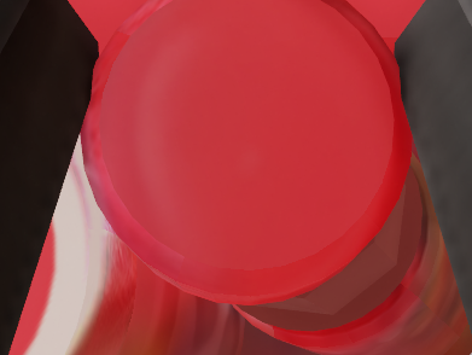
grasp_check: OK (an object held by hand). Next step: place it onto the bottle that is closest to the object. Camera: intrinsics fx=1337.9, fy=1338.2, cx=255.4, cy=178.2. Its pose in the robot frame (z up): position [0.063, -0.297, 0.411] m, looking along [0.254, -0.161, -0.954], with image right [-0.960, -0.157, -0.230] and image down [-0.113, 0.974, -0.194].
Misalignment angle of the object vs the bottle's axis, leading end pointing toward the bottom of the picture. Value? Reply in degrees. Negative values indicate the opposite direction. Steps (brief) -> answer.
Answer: Leading end at (246, 158)
20 mm back along its center line: (246, 121)
If it were straight, that would be at (191, 109)
The difference has a component of 13.4 px toward the bottom of the picture
At about 11.48 px/mm, that's 13.4 / 11.48 = 1.2 mm
Its tail end leans asin(1.2 / 20) = 3° that way, so its leading end points toward the top of the picture
Answer: -3
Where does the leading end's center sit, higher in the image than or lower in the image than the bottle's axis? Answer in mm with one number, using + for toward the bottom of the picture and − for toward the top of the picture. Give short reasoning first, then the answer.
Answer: Leading end at (246, 158), bottle at (274, 187)
Gap along the axis ≈ 6.9 mm
Pushed straight on, it lands at (262, 172)
Its miss has a component of 15.7 px toward the top of the picture
Scale that way ≈ 9.45 px/mm
Offset = 15.7 / 9.45 = 1.7 mm
Answer: -1.7
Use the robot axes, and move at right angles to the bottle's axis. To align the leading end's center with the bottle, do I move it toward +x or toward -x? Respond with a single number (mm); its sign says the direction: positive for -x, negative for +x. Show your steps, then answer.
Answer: Move to the right ≈ 1.3 mm, along [-0.99, -0.16, 0.00]
Move toward the bottom of the picture ≈ 1.7 mm, along [-0.16, 0.99, 0.00]
x: 1.3 × -0.99 + 1.7 × -0.16 = -1.6 mm
Answer: 1.6
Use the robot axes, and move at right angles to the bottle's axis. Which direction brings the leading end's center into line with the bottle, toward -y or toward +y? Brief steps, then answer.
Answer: Move to the right ≈ 1.3 mm, along [-0.99, -0.16, 0.00]
Move toward the bottom of the picture ≈ 1.7 mm, along [-0.16, 0.99, 0.00]
y: 1.3 × -0.16 + 1.7 × 0.99 = 1.5 mm
Answer: +y
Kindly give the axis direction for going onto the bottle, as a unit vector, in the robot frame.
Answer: [0.00, 0.00, -1.00]
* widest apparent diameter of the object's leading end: 292 px
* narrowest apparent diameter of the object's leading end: 286 px
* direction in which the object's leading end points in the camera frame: [-0.01, 0.14, 0.99]
